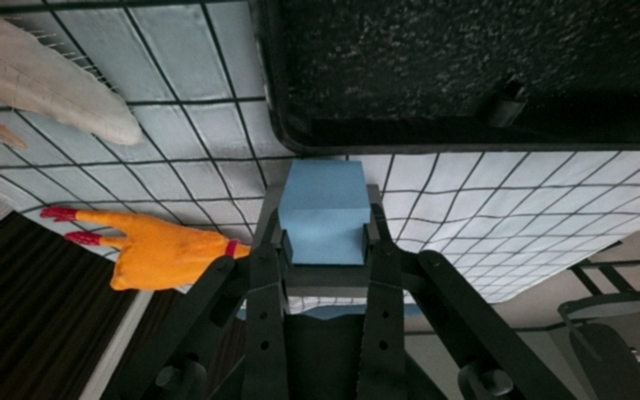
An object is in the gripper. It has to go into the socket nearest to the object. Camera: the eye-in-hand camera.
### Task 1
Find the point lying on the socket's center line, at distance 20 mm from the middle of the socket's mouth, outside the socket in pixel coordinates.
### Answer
(328, 219)
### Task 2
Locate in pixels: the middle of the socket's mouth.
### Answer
(327, 234)
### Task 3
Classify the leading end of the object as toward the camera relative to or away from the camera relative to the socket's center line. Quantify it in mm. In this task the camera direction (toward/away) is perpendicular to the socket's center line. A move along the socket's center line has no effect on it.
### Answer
2.7 mm toward
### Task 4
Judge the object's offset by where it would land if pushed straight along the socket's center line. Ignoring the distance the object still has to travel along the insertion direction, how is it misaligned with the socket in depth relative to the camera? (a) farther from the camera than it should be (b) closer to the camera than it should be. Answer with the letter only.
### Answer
b
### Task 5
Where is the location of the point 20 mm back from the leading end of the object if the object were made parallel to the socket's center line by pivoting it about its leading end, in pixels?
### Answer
(327, 216)
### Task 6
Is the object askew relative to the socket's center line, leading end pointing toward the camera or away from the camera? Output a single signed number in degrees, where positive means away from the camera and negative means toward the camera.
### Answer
-8
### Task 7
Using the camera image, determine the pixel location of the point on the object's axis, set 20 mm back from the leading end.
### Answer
(326, 213)
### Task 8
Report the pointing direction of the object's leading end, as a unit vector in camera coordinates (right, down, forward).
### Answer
[0.06, 0.76, 0.65]
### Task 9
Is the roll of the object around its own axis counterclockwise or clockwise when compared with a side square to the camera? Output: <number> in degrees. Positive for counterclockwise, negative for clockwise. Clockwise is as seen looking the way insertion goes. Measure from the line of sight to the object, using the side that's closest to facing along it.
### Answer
-4
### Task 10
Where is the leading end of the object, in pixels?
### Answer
(327, 233)
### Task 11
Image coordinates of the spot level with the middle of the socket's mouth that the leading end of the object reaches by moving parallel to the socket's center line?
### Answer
(327, 237)
